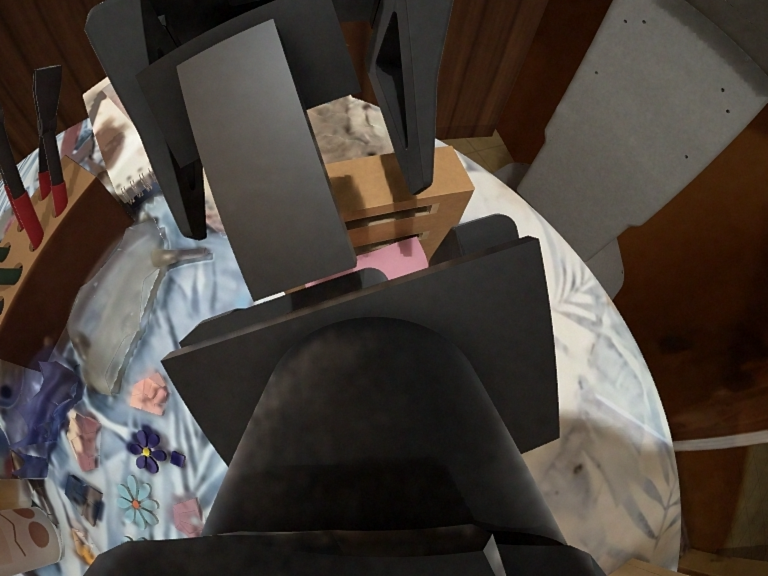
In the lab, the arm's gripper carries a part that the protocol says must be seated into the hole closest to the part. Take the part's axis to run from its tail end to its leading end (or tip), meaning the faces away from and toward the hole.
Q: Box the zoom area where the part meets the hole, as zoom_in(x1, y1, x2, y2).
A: zoom_in(260, 150, 520, 410)
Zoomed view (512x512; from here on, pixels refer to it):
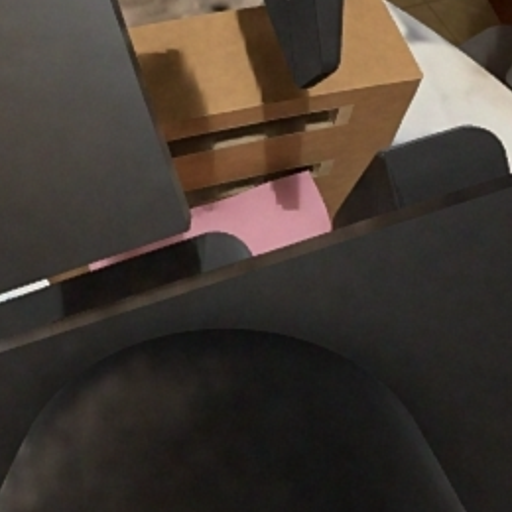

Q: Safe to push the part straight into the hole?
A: No. Roll the part 14 deg clockwise, as seen from its tail end. Then push it straight in.

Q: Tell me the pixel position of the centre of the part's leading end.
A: [195, 208]

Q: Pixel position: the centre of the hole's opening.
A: [197, 195]

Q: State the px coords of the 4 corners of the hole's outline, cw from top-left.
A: [67, 218], [321, 162], [316, 176], [72, 231]

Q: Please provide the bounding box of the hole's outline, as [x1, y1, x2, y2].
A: [67, 162, 321, 231]

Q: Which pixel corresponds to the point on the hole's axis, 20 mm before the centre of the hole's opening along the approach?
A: [215, 257]

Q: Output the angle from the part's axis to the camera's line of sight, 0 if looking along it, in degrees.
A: 64 deg

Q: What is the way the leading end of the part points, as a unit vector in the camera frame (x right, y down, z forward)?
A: [-0.27, -0.90, 0.34]

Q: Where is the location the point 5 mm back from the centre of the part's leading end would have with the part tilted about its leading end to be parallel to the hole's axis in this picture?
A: [199, 223]

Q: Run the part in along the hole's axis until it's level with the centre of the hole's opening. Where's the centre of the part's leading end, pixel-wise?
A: [192, 199]

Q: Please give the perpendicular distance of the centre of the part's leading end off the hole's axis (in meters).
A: 0.0023 m
